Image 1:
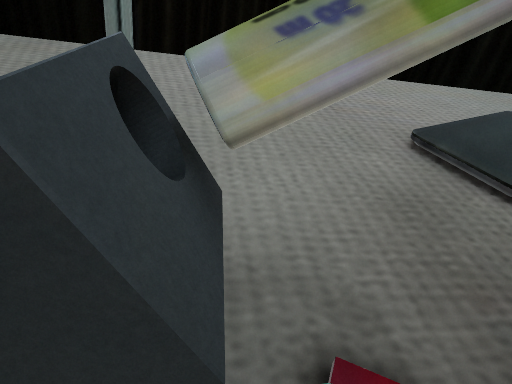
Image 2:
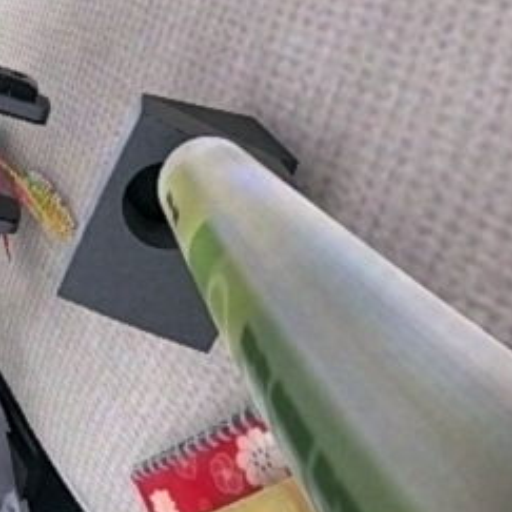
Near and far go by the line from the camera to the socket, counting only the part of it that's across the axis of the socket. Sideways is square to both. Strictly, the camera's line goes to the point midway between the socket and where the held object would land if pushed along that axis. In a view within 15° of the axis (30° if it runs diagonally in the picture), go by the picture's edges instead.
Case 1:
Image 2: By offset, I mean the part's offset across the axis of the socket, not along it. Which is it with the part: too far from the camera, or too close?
Too close to the camera, 11.4 mm.
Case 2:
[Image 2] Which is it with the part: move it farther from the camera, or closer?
Move it farther from the camera, 11.4 mm.
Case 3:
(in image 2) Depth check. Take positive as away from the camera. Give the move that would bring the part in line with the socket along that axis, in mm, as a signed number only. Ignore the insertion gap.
+11.4
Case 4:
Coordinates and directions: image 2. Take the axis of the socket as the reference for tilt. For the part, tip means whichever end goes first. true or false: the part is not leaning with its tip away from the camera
false
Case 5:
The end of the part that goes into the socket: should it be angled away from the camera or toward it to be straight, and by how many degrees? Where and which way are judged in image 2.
Toward the camera, 2°
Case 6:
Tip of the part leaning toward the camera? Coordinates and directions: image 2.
No
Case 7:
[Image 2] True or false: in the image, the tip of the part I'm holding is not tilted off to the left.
False
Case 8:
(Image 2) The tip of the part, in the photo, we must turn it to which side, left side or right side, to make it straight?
right
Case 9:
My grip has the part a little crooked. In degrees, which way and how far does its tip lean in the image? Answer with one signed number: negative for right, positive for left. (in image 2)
6°
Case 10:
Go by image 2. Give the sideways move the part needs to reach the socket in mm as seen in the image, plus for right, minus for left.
-16.7 mm
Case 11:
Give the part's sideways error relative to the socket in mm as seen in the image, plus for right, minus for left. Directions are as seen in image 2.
+16.7 mm
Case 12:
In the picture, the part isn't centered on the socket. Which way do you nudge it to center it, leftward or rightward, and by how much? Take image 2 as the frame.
Leftward, 16.7 mm
